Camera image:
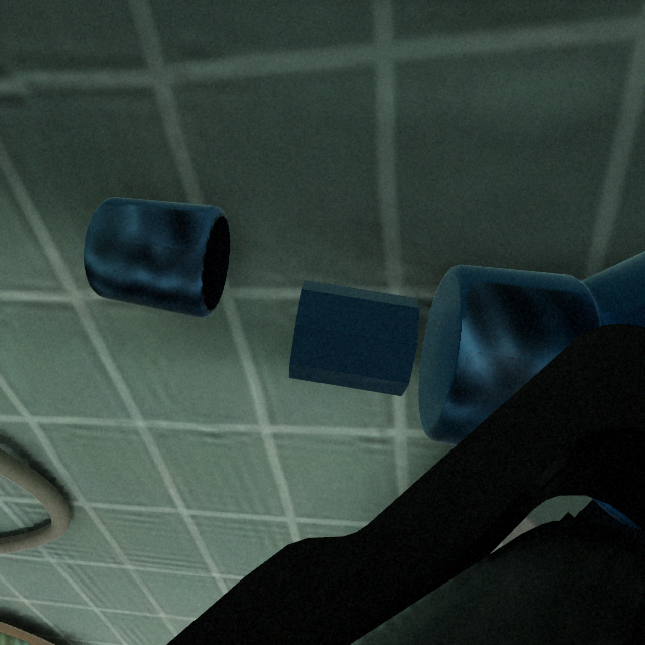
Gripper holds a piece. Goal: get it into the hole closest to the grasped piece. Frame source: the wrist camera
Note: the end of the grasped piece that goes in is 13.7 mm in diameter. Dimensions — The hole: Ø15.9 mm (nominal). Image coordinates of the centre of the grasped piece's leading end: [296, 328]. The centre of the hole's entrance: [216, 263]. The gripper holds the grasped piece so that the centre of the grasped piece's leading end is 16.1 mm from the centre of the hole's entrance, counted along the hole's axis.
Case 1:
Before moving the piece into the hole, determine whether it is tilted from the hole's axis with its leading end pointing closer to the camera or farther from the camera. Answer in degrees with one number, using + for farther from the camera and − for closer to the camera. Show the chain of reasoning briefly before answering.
If it were straight, the piece would be seen about 85° from end-on
It's seen about 87° from end-on
Its rear end leans 87 - 85 = 2° farther from the camera, so its leading end points closer to the camera
Answer: -2
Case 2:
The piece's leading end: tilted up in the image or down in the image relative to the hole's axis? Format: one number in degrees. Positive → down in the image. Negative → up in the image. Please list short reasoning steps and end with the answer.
Leading end at [296, 328]
30 mm back along its center line: [496, 360]
If it were straight, that would be at [499, 359]
The difference has a component of 1.5 px down in the image
At about 6.78 px/mm, that's 1.5 / 6.78 = 0.2 mm
Its rear end leans asin(0.2 / 30) = 0° that way
Answer: 0
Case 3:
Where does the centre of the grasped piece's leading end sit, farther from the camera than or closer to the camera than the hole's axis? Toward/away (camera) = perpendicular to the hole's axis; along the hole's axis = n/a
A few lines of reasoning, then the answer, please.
Leading end at [296, 328], hole at [216, 263]
Gap along the axis ≈ 16.1 mm
Pushed straight in, it lands at [191, 312]
Its miss has a component of 18.3 px closer to the camera
Scale that way ≈ 1.71 px/mm
Offset = 18.3 / 1.71 = 10.7 mm
Answer: Closer
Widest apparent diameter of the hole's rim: 95 px
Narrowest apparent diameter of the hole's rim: 24 px
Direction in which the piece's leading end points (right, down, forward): [-0.99, -0.16, 0.00]
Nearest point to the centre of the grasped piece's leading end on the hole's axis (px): [310, 277]
